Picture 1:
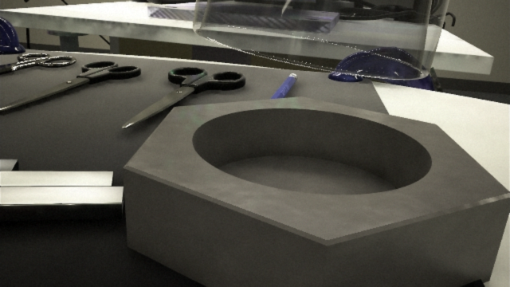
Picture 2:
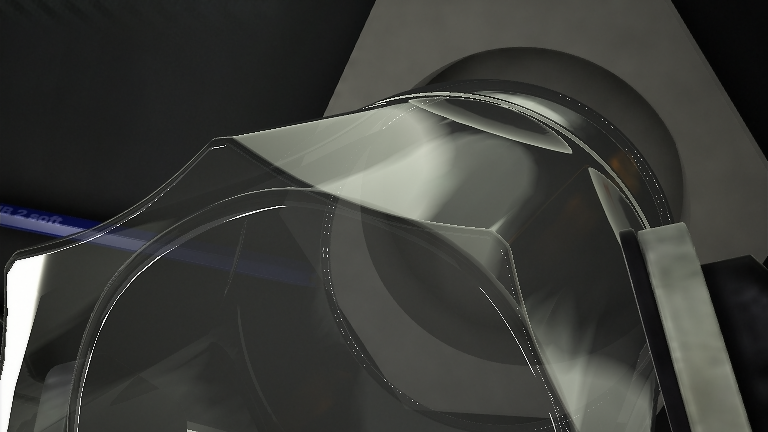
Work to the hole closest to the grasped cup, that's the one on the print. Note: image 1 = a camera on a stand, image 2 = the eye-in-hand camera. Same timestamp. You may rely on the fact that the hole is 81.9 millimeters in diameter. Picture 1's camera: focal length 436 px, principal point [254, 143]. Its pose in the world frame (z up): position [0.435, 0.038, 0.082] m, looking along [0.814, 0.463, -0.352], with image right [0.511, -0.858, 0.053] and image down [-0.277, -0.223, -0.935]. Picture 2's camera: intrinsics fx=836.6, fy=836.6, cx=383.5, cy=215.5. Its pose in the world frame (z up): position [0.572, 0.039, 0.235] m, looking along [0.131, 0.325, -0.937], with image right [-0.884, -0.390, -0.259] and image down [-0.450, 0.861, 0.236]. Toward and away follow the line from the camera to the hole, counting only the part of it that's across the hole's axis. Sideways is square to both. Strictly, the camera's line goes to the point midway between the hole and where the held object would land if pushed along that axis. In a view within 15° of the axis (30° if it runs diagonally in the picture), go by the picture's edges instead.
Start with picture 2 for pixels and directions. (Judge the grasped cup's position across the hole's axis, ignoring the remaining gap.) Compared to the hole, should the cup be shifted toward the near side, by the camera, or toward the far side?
Toward the near side, 3.9 mm.

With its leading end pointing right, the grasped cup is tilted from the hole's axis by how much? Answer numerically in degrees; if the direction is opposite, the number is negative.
4

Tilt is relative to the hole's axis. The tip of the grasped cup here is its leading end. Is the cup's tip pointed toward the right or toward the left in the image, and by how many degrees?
Toward the right, 4°
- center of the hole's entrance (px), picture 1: [309, 140]
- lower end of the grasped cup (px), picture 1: [308, 49]
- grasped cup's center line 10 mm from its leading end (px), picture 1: [314, 19]
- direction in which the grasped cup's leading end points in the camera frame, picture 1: [-0.17, 0.93, 0.34]
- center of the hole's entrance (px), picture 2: [517, 213]
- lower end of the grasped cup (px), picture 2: [489, 261]
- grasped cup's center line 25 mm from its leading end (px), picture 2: [468, 283]
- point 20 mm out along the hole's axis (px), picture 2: [507, 233]
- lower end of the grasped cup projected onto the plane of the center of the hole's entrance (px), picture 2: [507, 225]
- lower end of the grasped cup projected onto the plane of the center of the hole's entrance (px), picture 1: [299, 137]

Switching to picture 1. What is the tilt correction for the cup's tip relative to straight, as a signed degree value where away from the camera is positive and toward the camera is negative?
+2°

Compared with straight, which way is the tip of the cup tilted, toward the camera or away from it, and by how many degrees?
Toward the camera, 2°
